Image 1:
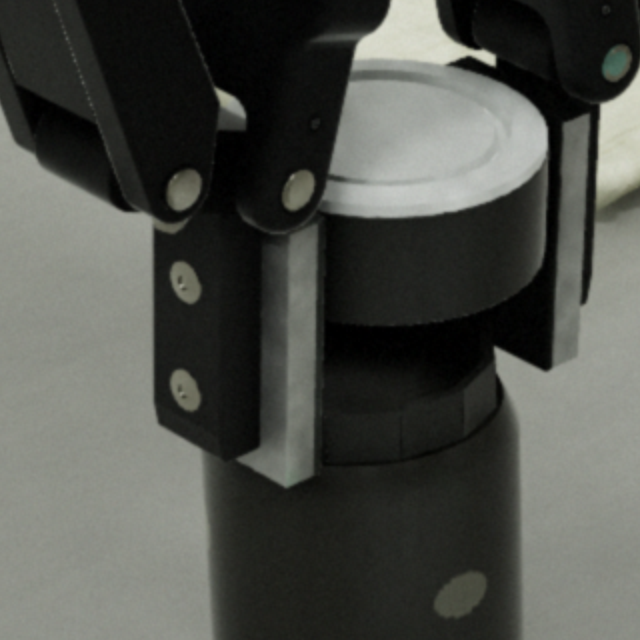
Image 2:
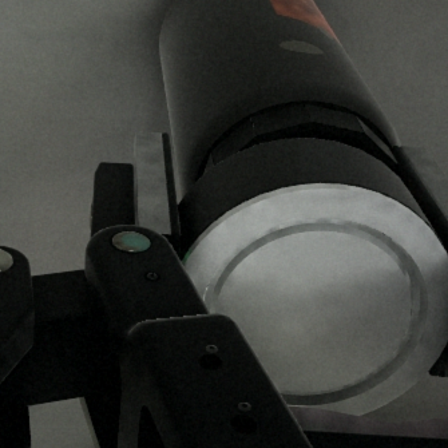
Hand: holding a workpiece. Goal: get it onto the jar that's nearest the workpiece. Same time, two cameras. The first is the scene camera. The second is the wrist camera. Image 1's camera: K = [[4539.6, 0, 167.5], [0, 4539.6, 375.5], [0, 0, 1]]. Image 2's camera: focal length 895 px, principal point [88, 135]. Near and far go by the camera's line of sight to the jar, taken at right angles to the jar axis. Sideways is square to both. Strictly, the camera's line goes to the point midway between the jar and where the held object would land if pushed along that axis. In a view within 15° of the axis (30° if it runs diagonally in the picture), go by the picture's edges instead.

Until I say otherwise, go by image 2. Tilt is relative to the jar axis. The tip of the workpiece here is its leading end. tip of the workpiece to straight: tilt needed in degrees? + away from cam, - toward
-3°

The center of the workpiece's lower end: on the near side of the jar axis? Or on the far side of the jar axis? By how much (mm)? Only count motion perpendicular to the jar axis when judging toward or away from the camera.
Near side, 2 mm

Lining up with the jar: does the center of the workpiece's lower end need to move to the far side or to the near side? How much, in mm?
Far side, 2 mm

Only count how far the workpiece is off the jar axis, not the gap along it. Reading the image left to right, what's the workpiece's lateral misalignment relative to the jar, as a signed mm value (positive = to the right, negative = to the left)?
-4 mm

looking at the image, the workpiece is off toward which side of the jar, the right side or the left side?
the left side
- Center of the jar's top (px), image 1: [356, 349]
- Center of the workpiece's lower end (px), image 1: [379, 247]
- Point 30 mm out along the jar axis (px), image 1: [347, 133]
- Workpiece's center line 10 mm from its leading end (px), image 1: [381, 176]
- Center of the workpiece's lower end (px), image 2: [291, 253]
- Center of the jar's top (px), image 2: [303, 213]
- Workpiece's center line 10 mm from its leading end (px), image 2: [303, 289]
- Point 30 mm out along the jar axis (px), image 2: [344, 326]
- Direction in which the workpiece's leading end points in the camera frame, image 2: [0.03, -0.41, 0.91]
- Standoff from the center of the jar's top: 13 mm
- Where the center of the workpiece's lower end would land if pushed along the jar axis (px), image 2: [278, 211]
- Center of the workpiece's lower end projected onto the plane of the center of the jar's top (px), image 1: [383, 337]

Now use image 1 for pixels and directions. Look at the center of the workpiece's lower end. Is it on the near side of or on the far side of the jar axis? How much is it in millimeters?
Far side, 3 mm
